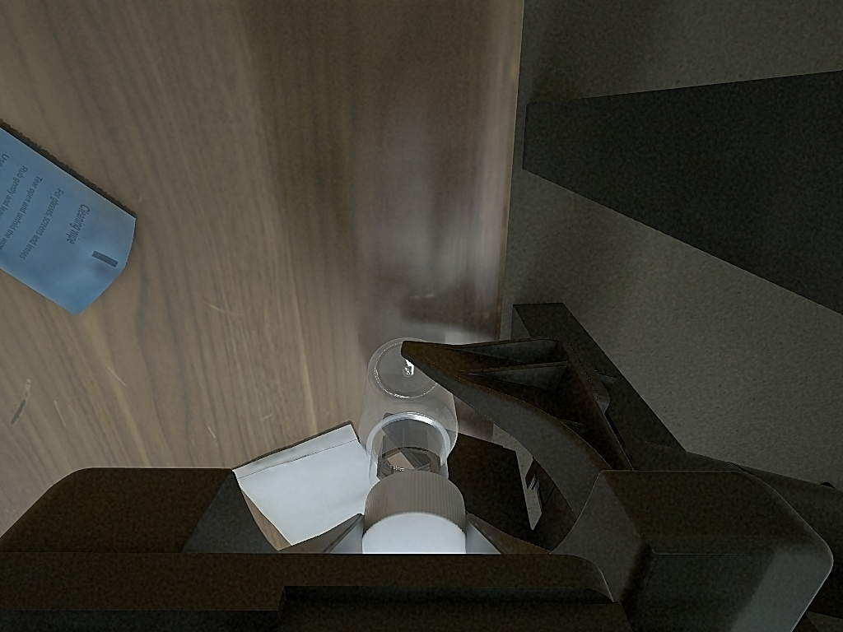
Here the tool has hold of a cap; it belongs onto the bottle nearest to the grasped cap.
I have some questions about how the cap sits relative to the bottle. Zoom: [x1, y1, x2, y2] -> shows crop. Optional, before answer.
[310, 420, 480, 590]
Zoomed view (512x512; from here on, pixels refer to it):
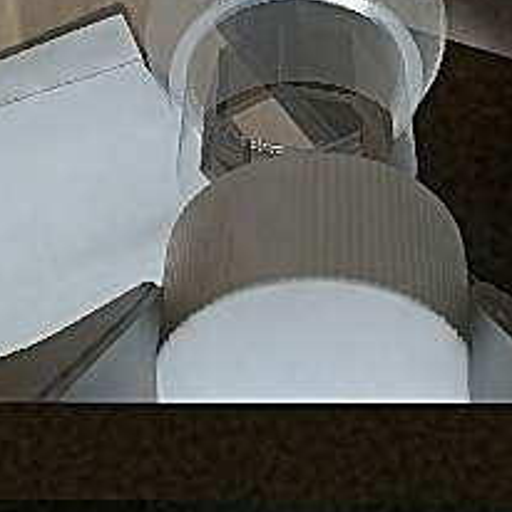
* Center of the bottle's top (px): (296, 157)
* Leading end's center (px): (315, 262)
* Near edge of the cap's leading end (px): (315, 150)
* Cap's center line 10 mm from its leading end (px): (314, 332)
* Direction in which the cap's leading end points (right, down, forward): [-0.01, -0.43, 0.90]
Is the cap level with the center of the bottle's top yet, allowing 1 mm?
No
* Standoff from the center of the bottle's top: 15 mm
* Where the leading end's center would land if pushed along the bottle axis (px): (313, 168)
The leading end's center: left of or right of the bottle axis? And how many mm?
2 mm right
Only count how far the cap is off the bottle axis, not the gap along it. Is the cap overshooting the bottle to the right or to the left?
right
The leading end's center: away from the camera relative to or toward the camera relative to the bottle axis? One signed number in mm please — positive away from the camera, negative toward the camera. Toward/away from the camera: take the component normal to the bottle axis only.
2
